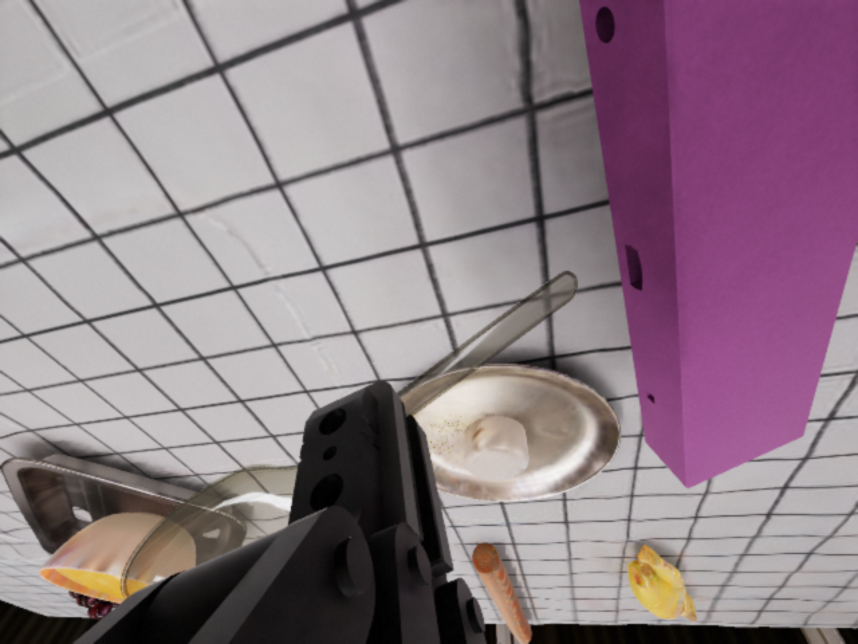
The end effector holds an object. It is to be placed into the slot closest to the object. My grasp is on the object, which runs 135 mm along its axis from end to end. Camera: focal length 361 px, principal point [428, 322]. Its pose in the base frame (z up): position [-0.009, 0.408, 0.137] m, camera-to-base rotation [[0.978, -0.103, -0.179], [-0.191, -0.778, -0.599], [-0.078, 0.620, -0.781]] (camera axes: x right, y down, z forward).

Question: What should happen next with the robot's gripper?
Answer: Tilt the object's back end 9 degrees toward the top of the picture and 11 degrees further from the camera, pivoting on its leading end. Move the object 0.5 cm toward the bottom of the picture. Then slide it straight in.
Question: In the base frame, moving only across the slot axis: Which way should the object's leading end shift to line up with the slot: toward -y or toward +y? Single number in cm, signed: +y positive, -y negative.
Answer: -0.3
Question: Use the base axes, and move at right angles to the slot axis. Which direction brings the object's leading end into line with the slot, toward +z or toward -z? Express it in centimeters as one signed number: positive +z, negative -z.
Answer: 0.3
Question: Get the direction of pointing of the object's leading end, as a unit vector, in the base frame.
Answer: [0.83, 0.20, -0.52]
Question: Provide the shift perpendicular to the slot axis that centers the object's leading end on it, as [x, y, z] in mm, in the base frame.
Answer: [1.7, -3.2, 3.1]
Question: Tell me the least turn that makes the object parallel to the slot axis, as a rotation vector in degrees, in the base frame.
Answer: [3, -13, 0]
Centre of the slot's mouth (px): [634, 268]
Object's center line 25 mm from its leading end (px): [508, 328]
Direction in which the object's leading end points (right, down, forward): [0.81, -0.56, 0.14]
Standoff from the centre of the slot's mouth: 1.5 cm
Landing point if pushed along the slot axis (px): [625, 254]
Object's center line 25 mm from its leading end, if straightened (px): [498, 318]
